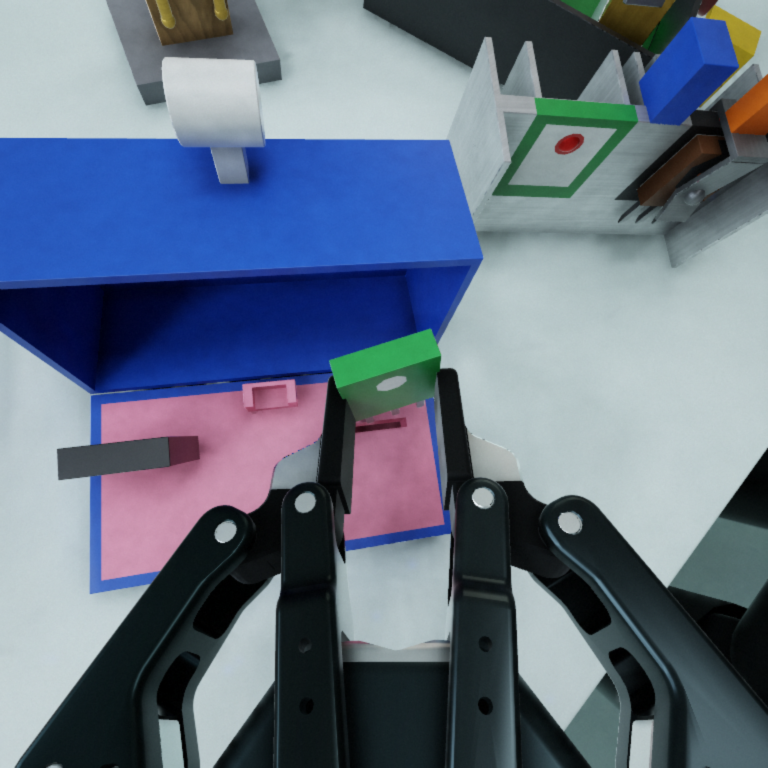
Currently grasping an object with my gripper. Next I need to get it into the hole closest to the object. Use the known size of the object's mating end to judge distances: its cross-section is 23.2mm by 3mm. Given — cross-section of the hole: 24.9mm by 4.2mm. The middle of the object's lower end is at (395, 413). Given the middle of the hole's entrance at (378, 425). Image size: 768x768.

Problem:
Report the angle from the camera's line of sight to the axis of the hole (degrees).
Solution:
11°
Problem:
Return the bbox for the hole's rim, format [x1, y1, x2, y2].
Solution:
[348, 417, 406, 433]
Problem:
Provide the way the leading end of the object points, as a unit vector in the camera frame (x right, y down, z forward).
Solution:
[0.08, 0.35, 0.93]
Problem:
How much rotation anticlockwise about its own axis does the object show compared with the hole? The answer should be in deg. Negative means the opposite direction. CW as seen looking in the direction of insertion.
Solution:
9
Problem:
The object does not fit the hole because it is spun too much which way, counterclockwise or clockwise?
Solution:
counterclockwise
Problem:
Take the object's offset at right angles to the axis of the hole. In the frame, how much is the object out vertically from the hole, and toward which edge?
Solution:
3.0 mm, toward the top edge
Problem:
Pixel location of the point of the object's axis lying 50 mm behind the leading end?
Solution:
(385, 363)
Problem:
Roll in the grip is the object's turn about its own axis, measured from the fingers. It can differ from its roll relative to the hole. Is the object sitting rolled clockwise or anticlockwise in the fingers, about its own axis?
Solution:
Anticlockwise
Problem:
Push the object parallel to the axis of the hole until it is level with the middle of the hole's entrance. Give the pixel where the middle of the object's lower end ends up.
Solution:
(389, 418)
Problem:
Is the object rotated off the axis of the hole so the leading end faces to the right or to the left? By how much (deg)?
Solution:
Right, 13°
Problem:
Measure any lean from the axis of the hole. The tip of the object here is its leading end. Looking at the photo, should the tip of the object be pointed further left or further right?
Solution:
It should be pointed further left.
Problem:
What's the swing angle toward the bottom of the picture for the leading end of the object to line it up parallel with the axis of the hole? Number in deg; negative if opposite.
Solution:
-8
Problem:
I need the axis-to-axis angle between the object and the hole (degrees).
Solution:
15°
